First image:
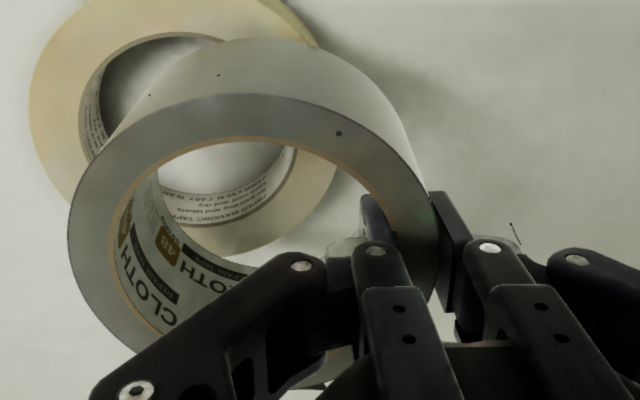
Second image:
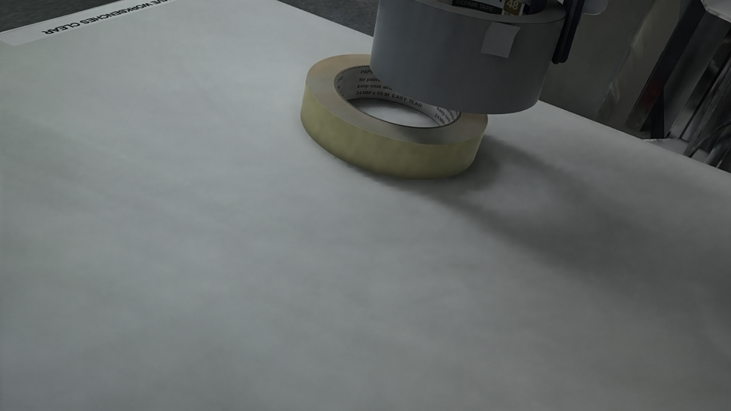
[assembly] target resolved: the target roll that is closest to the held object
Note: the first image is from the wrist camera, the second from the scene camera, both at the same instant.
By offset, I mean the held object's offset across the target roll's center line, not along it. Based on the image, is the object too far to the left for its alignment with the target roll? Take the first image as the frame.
No
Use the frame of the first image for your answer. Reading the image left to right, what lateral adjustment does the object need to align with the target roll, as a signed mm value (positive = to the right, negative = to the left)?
-29.3 mm
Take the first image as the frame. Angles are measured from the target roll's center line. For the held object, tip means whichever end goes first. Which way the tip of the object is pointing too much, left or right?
It points too much to the right.
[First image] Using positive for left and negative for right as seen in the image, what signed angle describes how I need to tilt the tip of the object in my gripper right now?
4°
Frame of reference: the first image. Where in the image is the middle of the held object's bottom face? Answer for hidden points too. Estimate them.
(268, 182)
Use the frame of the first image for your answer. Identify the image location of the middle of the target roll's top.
(191, 140)
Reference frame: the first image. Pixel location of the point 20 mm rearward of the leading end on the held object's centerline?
(264, 212)
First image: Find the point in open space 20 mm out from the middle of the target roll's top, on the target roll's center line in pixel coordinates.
(185, 165)
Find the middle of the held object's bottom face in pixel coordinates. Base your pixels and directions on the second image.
(454, 75)
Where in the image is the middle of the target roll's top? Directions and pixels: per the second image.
(398, 94)
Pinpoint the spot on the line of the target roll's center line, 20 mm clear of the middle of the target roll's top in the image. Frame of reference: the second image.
(406, 64)
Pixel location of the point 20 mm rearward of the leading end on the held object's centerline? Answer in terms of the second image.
(462, 42)
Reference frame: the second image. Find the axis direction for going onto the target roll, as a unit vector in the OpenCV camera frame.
[-0.21, 0.79, 0.57]
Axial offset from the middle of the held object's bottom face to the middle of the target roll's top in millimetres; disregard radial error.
23.3 mm
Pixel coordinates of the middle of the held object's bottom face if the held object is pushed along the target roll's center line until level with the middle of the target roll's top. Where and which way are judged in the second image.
(442, 110)
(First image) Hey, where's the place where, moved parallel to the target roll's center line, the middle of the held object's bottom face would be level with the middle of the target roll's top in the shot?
(267, 151)
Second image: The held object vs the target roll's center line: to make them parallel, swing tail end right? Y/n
Yes
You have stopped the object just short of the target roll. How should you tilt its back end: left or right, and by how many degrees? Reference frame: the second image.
Right, 4°
